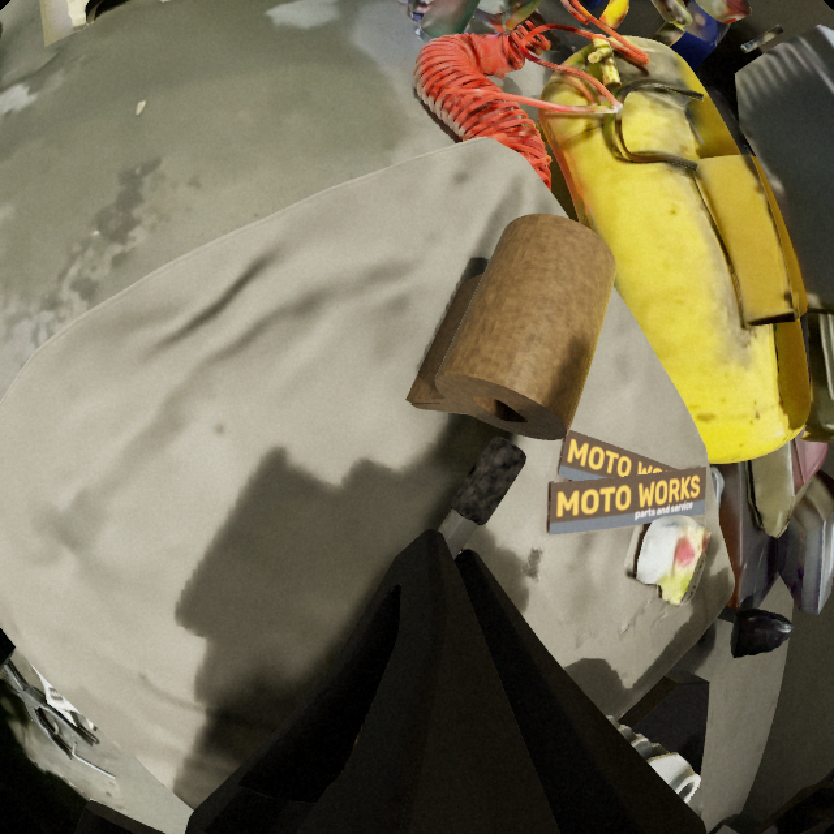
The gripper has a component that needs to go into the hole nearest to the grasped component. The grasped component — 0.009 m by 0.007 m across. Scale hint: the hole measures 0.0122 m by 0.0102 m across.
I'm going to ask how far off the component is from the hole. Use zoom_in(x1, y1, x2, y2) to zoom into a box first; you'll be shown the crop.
zoom_in(360, 350, 620, 610)
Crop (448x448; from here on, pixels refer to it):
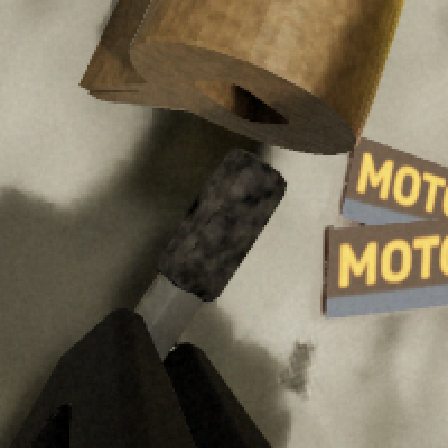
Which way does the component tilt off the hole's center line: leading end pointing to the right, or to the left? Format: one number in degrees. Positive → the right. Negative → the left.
10
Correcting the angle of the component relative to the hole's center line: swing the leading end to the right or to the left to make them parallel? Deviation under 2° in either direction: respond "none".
left
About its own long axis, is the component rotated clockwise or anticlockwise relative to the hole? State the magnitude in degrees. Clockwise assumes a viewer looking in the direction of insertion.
1° clockwise
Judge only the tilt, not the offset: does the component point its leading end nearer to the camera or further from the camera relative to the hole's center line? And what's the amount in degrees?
6° nearer
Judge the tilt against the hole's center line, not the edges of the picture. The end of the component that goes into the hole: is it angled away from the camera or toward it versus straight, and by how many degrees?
Toward the camera, 6°
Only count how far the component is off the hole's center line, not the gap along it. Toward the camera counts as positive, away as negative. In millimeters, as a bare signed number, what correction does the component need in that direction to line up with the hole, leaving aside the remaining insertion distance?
2.2
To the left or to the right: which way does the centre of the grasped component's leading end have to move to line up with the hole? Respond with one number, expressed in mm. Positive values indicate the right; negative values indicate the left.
-5.6
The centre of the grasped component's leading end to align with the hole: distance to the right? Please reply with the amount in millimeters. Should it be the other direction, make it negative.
-5.6
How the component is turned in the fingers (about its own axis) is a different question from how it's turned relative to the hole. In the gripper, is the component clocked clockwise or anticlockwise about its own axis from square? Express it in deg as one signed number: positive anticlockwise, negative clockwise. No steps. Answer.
-14
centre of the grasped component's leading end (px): x=262, y=161
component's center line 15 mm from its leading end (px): x=201, y=257
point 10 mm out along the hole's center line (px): x=212, y=172
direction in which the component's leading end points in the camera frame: [0.55, -0.84, 0.05]
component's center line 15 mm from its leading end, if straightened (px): x=218, y=266
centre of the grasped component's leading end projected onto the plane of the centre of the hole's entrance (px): x=277, y=123
